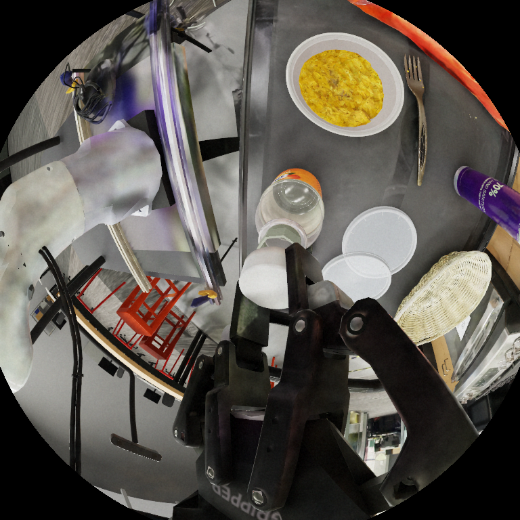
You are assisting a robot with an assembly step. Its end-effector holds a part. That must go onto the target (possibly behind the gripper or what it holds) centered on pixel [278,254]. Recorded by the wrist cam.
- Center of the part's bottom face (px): x=274, y=271
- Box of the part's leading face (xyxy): [244, 246, 306, 291]
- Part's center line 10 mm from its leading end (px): x=272, y=284
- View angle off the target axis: 36 deg
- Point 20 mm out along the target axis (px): x=272, y=274
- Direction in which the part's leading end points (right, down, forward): [0.18, -0.65, 0.74]
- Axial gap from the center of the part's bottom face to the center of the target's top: 20.3 mm
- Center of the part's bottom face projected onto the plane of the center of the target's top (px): x=280, y=250
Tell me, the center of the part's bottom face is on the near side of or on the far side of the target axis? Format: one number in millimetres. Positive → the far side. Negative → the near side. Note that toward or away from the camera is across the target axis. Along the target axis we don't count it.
-3.2
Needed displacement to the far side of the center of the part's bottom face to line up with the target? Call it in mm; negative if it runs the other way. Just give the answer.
3.2
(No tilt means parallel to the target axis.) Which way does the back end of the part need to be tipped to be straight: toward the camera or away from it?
The back end needs to be tipped toward the camera.
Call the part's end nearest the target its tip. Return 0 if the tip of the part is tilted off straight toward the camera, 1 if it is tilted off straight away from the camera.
0
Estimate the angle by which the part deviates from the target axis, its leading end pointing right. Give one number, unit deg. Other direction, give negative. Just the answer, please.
-4
